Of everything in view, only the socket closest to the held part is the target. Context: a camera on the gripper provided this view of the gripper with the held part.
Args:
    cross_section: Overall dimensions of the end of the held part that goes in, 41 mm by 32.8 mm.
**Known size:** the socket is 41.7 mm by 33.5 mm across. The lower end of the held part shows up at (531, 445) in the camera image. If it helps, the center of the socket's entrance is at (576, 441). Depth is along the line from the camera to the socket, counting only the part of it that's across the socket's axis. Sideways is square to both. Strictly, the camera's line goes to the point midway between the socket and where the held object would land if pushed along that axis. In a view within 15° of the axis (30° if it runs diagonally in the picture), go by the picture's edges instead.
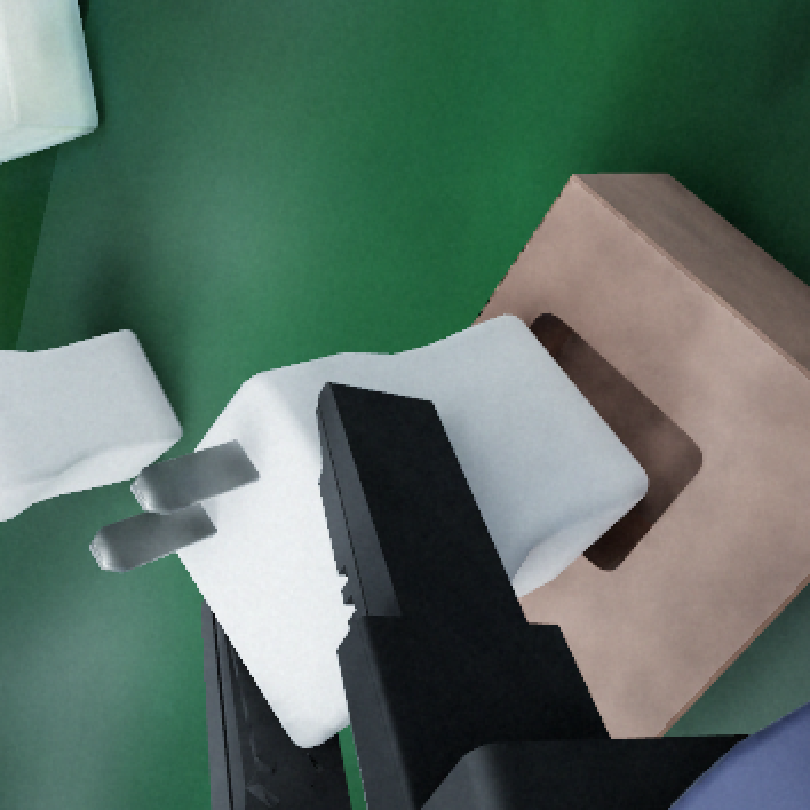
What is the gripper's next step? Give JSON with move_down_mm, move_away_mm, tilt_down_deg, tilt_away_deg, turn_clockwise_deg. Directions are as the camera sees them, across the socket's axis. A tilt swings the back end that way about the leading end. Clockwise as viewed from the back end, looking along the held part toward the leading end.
{"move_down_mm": 3.2, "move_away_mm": -3.4, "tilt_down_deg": 1, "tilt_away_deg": -3, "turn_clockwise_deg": -7}

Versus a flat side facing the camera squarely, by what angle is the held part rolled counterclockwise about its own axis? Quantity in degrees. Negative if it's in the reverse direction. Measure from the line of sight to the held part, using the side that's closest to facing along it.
+17.0

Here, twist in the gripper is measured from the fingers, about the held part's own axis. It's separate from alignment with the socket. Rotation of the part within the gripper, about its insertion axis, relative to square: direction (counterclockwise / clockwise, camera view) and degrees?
clockwise, 8.0°

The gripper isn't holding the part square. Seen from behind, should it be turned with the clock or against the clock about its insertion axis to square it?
It should be turned against the clock.

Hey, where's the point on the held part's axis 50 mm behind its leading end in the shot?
(343, 533)

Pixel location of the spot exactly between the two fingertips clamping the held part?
(313, 510)

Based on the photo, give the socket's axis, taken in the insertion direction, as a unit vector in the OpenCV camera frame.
[0.48, -0.08, 0.88]

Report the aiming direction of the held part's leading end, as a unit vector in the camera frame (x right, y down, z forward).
[0.53, -0.08, 0.85]

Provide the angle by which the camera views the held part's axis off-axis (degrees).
35.7 deg

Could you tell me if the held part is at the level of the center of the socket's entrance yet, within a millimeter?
No

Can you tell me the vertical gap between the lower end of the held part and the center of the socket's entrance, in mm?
9.4 mm

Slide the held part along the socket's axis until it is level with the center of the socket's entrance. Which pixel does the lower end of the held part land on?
(554, 433)

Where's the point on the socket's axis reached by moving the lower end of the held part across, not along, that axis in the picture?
(553, 454)
